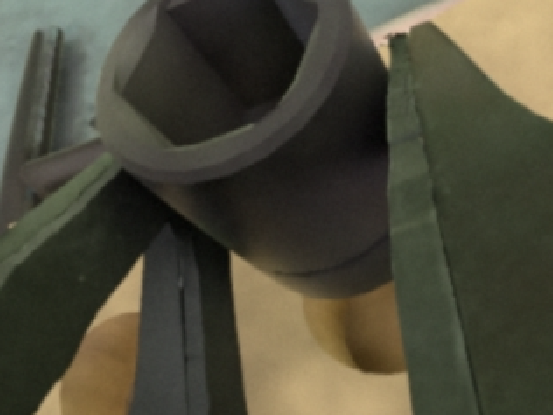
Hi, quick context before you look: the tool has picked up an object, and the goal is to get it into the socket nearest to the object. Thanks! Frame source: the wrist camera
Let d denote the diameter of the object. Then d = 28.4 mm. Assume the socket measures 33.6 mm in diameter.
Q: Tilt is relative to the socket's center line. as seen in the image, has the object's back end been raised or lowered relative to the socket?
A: it's been lowered.
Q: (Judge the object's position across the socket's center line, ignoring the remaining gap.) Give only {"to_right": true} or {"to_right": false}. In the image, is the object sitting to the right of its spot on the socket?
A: {"to_right": true}
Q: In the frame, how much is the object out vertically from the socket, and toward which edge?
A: 2 mm, toward the top edge
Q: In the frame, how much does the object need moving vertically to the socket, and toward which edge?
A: 2 mm, toward the bottom edge
